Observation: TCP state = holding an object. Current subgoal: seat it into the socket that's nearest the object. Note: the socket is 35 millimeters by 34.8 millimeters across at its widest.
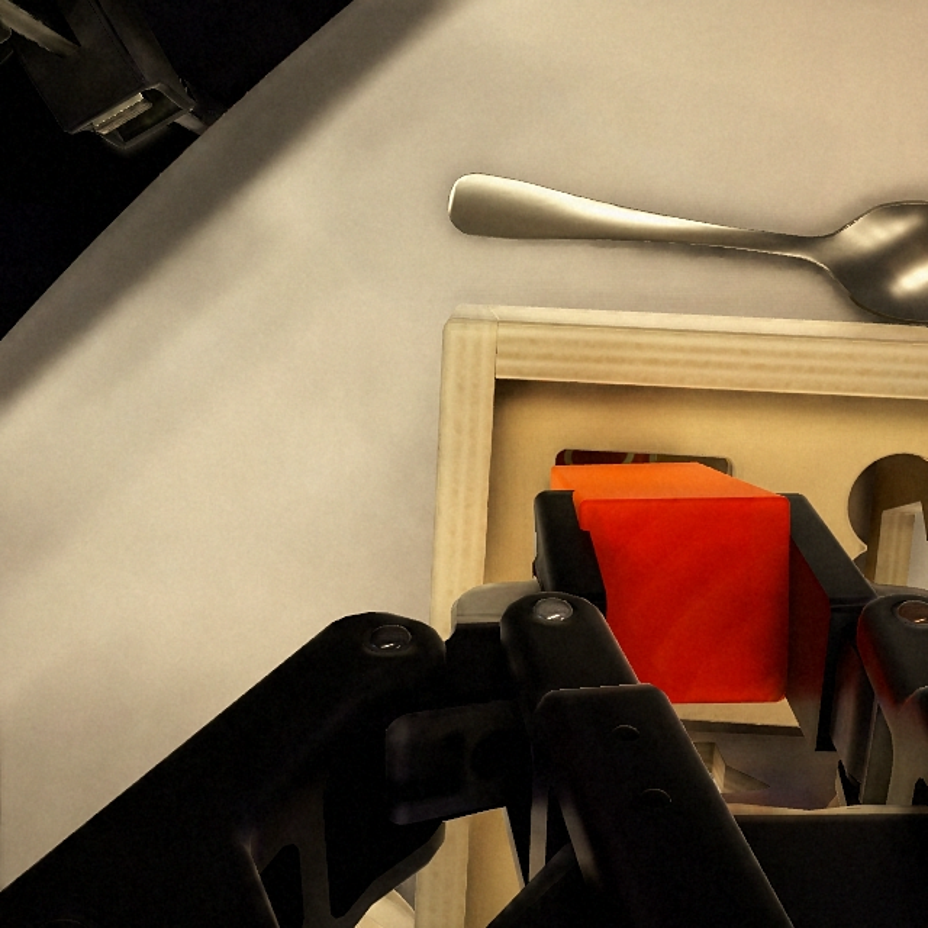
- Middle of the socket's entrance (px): (638, 540)
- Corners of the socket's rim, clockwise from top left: (556, 448), (733, 457), (717, 629), (544, 620)
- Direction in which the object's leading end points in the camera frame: [0.01, -0.08, 1.00]
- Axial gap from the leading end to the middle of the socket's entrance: 6 mm
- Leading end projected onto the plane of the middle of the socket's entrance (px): (622, 530)
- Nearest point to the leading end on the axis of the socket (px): (643, 548)
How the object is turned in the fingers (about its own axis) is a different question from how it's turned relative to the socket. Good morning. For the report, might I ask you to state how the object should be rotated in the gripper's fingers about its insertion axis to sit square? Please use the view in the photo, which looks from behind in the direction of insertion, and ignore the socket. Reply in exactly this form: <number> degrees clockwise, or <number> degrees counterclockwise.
1.8 degrees clockwise
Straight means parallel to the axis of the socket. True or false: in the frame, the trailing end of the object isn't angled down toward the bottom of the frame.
True
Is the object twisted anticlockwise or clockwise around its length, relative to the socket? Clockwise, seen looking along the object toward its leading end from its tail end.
Anticlockwise
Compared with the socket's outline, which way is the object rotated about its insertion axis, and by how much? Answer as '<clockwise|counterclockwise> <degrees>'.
counterclockwise 5.0
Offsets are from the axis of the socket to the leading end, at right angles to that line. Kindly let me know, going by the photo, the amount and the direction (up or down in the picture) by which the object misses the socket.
Up, 2 mm
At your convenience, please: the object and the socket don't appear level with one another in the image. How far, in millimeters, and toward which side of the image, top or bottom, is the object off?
Toward the top, 2 mm
